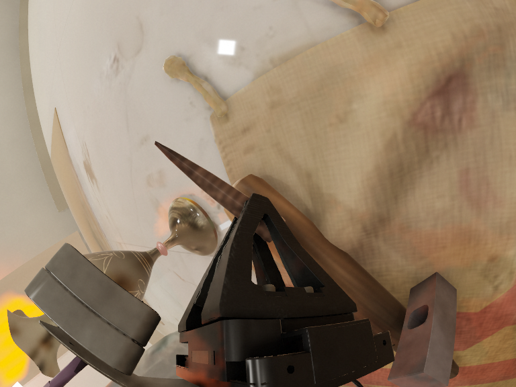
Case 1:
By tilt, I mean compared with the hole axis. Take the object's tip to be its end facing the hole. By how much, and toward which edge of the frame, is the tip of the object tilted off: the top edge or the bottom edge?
2° toward the top edge

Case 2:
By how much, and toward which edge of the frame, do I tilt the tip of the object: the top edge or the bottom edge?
2° toward the bottom edge

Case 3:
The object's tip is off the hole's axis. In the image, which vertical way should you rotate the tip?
Down

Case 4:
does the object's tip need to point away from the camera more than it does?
no

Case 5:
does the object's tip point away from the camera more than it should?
yes

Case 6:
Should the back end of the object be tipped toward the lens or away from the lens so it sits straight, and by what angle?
Away from the lens, 15°

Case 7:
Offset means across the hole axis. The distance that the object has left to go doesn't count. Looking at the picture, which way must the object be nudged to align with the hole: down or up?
Up
